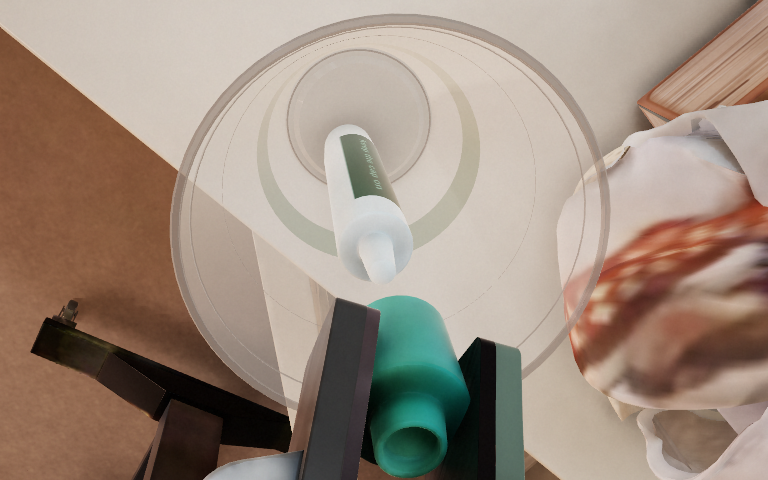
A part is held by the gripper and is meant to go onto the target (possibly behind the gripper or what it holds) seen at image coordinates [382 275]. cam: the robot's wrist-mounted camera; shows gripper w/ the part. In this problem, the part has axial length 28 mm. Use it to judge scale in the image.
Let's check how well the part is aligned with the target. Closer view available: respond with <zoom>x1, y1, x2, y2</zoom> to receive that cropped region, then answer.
<zoom>250, 180, 530, 460</zoom>
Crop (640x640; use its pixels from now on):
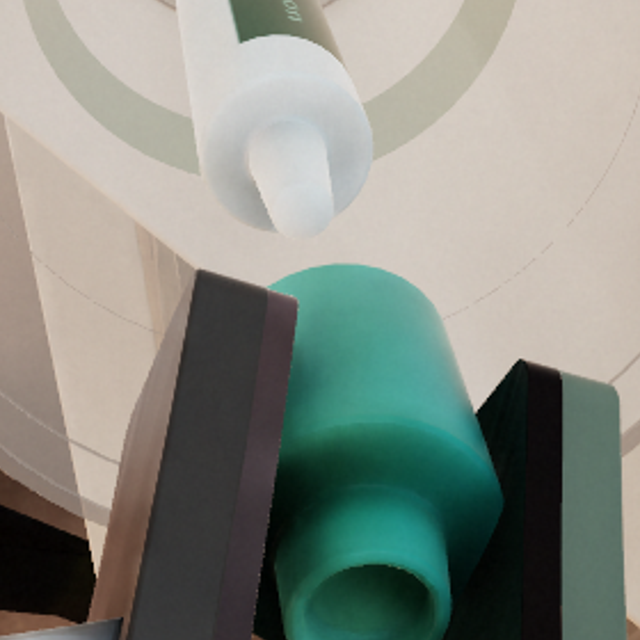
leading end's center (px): (330, 363)
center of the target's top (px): (303, 218)
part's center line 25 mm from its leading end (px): (364, 591)
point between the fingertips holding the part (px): (360, 401)
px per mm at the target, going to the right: 10.7
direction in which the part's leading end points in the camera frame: [-0.07, -0.44, 0.90]
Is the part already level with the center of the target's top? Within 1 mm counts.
no
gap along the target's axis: 33.2 mm
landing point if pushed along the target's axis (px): (289, 184)
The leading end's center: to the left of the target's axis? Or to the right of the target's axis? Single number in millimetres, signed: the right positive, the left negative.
-0.6
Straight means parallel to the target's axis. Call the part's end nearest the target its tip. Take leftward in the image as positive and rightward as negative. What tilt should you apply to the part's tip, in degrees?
3°
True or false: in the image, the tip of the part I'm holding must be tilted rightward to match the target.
False
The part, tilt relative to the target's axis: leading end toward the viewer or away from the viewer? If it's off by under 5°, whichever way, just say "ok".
ok
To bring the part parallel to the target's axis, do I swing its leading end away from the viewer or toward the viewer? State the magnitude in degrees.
away, 3°
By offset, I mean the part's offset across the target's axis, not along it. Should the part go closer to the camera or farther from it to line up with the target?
Farther
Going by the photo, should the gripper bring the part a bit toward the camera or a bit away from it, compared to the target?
A bit away from the camera, 3.7 mm.
